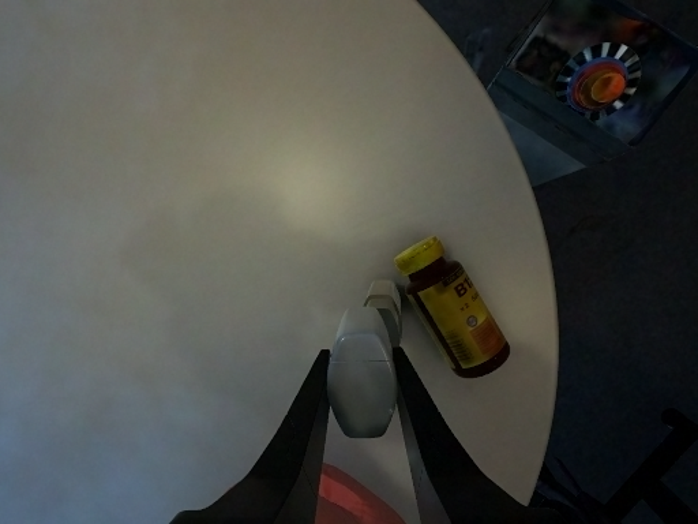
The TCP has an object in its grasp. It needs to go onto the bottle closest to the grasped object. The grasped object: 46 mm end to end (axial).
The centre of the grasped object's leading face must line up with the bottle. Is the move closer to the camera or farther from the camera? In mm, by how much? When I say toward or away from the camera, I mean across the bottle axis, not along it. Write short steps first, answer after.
Leading end at [363, 347], bottle at [379, 340]
Gap along the axis ≈ 19.5 mm
Pushed straight on, it lands at [365, 335]
Its miss has a component of 2.3 px closer to the camera
Scale that way ≈ 1.6 px/mm
Offset = 2.3 / 1.6 = 1.4 mm
So: Farther, 1.4 mm
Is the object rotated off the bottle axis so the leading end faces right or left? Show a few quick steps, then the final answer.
Leading end at [363, 347]
30 mm back along its center line: [362, 371]
If it were straight, that would be at [357, 371]
The difference has a component of 5.2 px right
At about 2.21 px/mm, that's 5.2 / 2.21 = 2.4 mm
Its tail end leans asin(2.4 / 30) = 5° that way, so its leading end points left
So: Left
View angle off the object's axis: 20°
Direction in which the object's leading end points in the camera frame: [0.05, -0.10, 0.99]
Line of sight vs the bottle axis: 20°
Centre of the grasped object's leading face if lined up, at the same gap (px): [377, 353]
